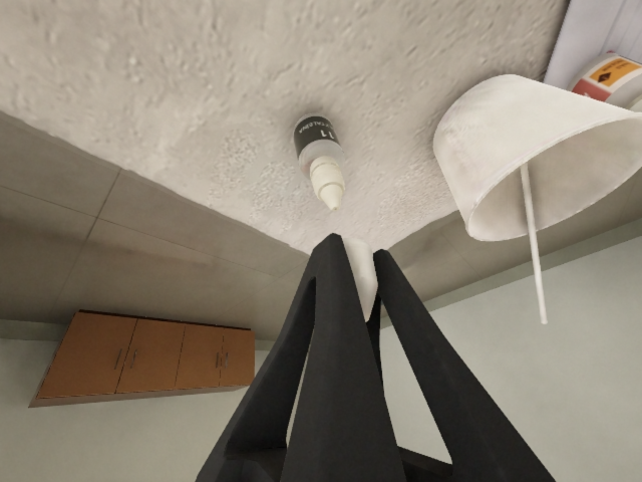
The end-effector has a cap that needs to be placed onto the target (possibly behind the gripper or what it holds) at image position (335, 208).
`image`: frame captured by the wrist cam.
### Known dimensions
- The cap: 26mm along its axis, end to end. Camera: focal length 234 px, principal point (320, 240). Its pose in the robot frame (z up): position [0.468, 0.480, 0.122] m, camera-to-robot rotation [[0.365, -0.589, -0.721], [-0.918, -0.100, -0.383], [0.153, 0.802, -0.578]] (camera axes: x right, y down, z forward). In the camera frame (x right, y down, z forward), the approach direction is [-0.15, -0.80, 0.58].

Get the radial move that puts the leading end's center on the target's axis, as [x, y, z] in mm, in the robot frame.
[4.6, 2.7, 0.0]
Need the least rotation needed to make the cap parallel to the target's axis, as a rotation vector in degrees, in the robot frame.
[5, 4, 0]
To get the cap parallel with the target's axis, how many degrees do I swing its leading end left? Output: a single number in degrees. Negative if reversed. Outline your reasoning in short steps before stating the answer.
Leading end at (346, 252)
10 mm back along its center line: (349, 276)
If it were straight, that would be at (352, 275)
The difference has a component of 3.1 px left
At about 2.85 px/mm, that's 3.1 / 2.85 = 1.1 mm
Its rear end leans asin(1.1 / 10) = 6° that way, so its leading end points right
Final answer: +6
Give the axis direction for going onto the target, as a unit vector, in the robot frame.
[0.00, 0.00, -1.00]
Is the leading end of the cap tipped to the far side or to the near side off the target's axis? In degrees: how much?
0 degrees
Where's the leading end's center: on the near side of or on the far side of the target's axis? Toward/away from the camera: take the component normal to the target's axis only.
Far side
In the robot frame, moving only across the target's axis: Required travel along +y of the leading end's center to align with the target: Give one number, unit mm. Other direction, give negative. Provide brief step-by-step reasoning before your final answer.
Move right ≈ 0.4 mm, along [0.57, -0.82, 0.00]
Move to the far side ≈ -5.4 mm, along [-0.82, -0.57, 0.00]
y: 0.4 × -0.82 + -5.4 × -0.57 = 2.8 mm
Final answer: +2.8
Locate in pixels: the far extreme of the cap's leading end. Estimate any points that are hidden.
(349, 264)
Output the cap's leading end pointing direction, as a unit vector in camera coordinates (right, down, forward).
[-0.05, -0.82, 0.56]
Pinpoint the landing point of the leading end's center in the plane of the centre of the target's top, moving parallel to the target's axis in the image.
(336, 217)
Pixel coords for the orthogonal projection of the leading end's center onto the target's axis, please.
(345, 244)
